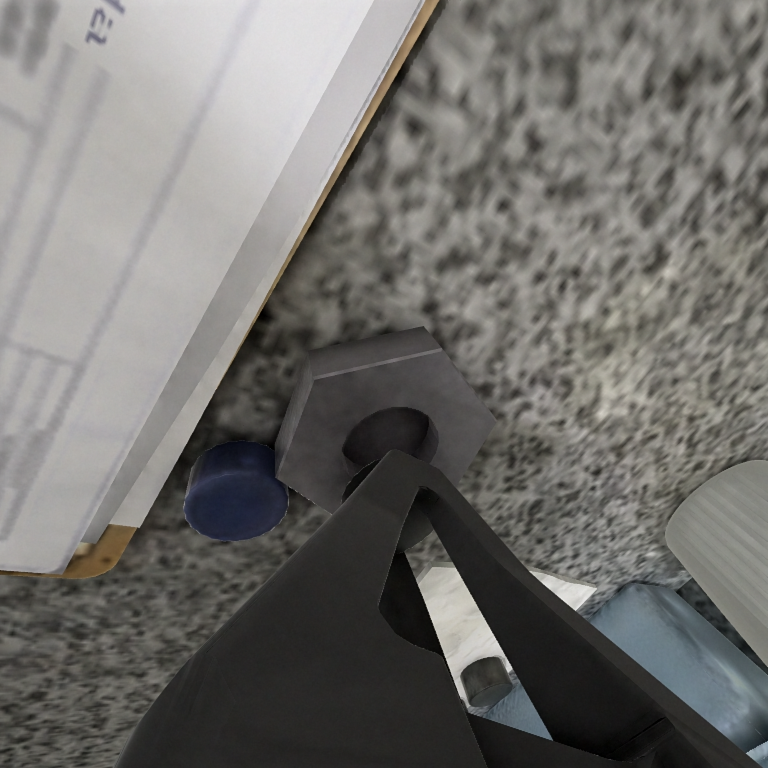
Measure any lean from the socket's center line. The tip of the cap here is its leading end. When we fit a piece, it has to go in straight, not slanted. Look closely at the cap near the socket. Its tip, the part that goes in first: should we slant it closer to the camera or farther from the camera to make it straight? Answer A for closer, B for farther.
B
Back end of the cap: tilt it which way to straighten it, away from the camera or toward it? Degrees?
Toward the camera, 9°
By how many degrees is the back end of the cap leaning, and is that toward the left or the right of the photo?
9°, toward the right.
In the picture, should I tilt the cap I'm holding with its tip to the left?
No
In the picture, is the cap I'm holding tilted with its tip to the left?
Yes
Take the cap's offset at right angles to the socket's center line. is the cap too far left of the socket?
yes
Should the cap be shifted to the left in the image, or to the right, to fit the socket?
It should be shifted to the right.
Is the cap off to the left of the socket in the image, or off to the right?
It's off to the left.
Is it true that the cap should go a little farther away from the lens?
No
